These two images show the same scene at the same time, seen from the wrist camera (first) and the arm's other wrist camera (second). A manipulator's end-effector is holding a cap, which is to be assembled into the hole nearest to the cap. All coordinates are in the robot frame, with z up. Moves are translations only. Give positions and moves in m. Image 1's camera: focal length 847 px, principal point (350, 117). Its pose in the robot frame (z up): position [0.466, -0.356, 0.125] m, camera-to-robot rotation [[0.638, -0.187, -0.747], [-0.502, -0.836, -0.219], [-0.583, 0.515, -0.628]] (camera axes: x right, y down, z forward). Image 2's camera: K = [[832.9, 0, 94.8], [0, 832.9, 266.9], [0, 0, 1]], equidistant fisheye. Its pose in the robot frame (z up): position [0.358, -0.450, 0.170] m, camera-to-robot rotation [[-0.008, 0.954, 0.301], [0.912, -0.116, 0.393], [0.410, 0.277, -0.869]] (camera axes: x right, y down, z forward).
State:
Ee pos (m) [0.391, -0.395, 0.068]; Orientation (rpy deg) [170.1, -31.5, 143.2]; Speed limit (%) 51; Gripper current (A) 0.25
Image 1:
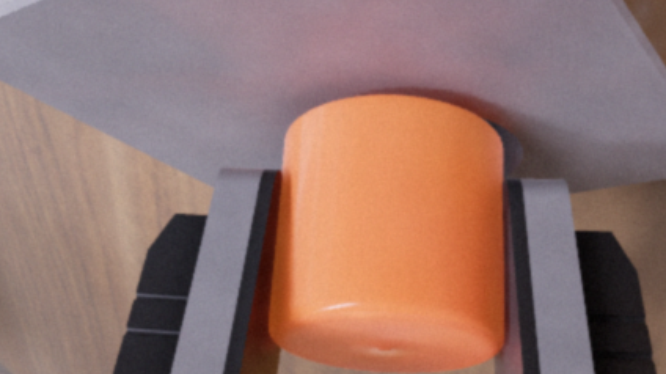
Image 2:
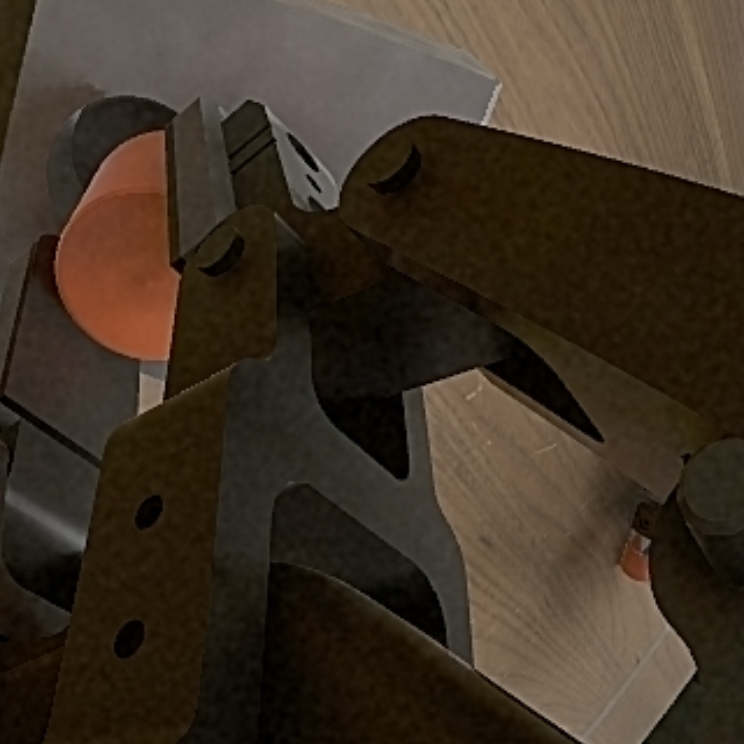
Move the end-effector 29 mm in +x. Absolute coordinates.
[0.420, -0.395, 0.068]

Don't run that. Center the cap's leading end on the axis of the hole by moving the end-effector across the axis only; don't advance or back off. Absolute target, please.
[0.387, -0.401, 0.064]
